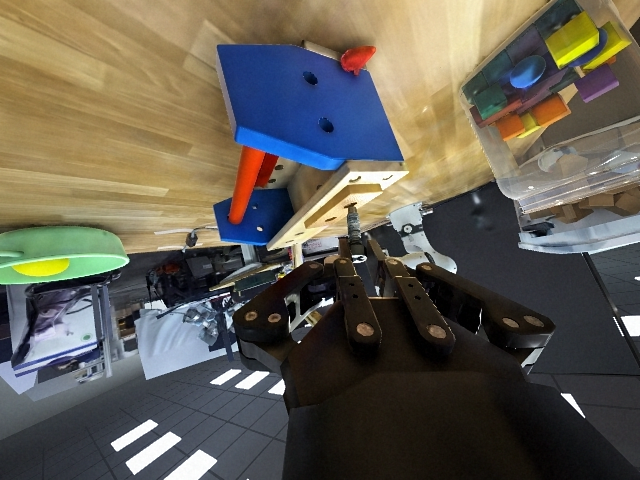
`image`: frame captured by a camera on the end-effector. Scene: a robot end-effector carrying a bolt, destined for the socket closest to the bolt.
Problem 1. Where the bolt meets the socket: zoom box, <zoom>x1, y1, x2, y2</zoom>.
<zoom>310, 170, 410, 270</zoom>
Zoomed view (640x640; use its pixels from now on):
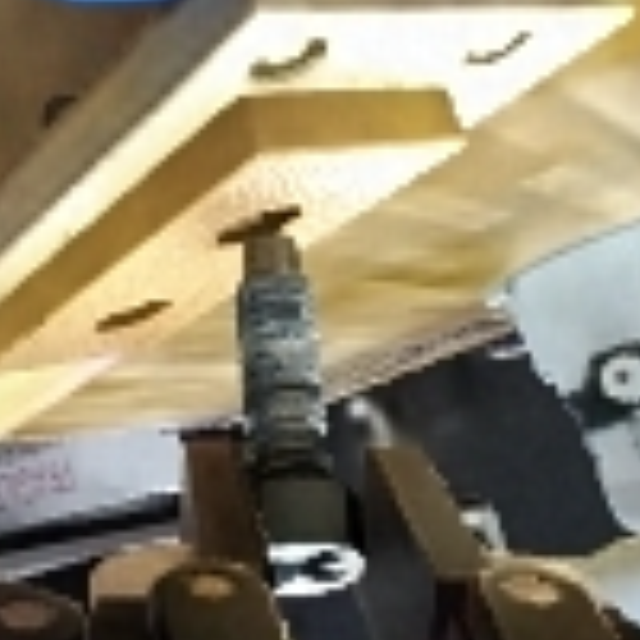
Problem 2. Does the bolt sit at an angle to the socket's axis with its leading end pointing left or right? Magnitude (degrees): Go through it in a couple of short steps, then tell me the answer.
Leading end at (269, 246)
50 mm back along its center line: (297, 564)
If it were straight, that would be at (380, 569)
The difference has a component of 73.5 px left
At about 7.4 px/mm, that's 73.5 / 7.4 = 9.9 mm
Its tail end leans asin(9.9 / 50) = 11° that way, so its leading end points right
Final answer: right, 11°
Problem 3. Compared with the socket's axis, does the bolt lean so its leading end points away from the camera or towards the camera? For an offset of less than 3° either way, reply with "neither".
away
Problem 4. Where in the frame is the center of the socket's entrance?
(259, 227)
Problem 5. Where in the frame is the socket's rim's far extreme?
(262, 238)
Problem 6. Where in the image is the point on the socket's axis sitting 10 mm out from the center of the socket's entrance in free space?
(280, 290)
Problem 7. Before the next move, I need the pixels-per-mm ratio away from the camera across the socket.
1.7
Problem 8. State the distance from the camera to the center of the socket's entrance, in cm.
19.7 cm
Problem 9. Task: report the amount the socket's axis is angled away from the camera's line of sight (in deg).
75°
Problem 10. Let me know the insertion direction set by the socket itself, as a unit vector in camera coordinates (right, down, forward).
[-0.29, -0.95, 0.15]
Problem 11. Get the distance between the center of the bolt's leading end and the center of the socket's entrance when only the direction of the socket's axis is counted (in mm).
3.1 mm
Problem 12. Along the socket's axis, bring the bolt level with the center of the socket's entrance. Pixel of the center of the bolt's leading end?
(262, 226)
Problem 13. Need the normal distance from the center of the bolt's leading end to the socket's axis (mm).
0.7 mm
